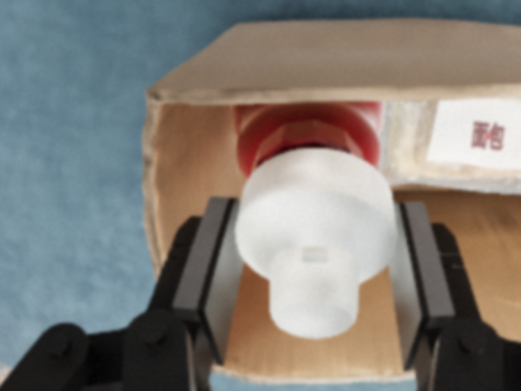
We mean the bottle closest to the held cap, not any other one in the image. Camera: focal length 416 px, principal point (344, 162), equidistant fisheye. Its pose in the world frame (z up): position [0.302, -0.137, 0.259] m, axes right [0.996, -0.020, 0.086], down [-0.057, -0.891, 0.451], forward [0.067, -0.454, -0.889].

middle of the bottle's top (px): (309, 193)
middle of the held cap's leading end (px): (317, 205)
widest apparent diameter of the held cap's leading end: 149 px
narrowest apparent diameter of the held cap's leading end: 104 px
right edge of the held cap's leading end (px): (392, 206)
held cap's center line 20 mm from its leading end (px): (315, 265)
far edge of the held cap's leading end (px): (320, 251)
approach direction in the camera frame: [-0.09, -0.45, 0.89]
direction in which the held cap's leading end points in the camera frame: [-0.02, -0.65, 0.76]
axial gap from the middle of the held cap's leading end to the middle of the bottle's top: 0.0063 m
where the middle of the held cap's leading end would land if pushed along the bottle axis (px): (316, 194)
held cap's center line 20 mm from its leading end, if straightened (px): (320, 251)
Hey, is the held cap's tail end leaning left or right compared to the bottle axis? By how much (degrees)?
4° left
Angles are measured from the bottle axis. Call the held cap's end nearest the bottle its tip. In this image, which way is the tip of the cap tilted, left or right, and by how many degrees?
Right, 4 degrees
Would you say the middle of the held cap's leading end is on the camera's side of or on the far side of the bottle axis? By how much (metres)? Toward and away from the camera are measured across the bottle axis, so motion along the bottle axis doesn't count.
0.0002 m to the far side
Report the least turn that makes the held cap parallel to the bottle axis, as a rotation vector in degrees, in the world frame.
[-14, 4, 0]
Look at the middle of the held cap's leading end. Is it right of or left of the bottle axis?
right
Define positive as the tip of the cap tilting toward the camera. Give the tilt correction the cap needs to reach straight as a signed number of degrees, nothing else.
-14
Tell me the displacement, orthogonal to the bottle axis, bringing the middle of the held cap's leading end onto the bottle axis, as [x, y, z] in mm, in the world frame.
[-2.1, 0.2, 0.0]
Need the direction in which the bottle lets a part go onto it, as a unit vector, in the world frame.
[0.00, 0.00, -1.00]
